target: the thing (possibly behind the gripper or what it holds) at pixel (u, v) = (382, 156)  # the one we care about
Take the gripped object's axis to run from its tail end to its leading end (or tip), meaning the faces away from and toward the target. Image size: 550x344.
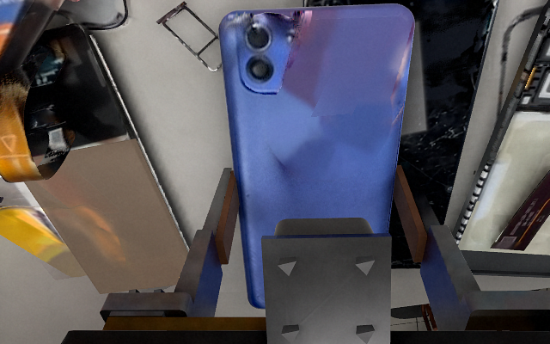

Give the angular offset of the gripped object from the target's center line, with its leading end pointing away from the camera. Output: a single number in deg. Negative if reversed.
4
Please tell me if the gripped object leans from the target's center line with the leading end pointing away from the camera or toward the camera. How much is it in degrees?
Away, 4°
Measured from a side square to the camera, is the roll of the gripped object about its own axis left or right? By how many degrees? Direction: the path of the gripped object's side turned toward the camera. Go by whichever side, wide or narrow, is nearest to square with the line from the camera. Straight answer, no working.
Right, 4°
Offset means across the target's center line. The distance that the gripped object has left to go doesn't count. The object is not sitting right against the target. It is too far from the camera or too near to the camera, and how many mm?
Too far from the camera, by 2 mm.
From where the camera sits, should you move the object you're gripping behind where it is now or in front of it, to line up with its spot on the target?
In front
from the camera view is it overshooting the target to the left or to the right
to the left
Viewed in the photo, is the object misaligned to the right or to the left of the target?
Left
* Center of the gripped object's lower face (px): (313, 183)
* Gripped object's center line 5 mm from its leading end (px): (313, 189)
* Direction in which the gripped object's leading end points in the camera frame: [0.04, -0.50, 0.87]
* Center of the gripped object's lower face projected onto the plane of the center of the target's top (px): (312, 175)
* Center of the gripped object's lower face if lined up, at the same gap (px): (385, 165)
